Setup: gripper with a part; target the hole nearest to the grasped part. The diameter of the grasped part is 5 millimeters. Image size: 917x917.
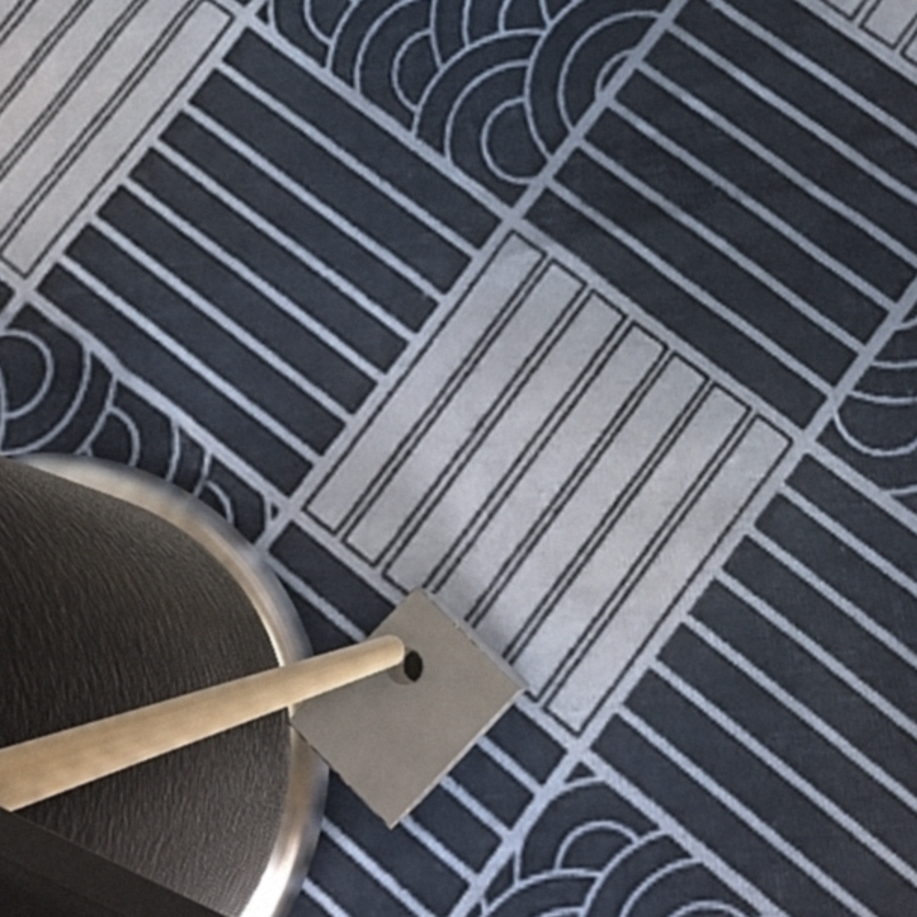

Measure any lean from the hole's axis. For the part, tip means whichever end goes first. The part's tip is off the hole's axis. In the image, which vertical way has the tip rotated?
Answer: Up

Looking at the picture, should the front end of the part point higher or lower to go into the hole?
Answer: lower

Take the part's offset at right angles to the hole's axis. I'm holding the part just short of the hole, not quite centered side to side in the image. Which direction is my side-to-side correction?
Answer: Rightward.

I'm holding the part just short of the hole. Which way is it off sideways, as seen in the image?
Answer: Left.

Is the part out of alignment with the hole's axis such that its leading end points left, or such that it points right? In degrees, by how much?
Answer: 6° right

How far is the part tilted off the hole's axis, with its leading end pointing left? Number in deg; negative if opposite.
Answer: -6

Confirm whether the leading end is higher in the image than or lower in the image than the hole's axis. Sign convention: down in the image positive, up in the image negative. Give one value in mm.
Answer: -3

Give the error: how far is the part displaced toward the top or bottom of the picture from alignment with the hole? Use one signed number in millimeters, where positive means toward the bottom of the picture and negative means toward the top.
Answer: -3 mm

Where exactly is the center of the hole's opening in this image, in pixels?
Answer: (404, 666)

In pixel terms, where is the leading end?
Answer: (390, 650)

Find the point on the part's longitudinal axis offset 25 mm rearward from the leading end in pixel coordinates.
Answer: (353, 662)

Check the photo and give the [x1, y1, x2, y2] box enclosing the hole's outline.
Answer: [386, 647, 422, 685]

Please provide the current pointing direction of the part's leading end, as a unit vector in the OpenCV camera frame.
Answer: [0.19, 0.12, 0.97]

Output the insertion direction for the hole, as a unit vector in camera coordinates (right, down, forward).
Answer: [0.09, 0.20, 0.98]

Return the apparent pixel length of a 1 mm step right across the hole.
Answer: 5.9

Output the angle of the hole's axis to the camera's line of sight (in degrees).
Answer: 6

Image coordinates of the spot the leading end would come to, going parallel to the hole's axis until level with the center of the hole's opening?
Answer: (400, 650)

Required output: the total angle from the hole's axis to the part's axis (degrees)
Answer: 7
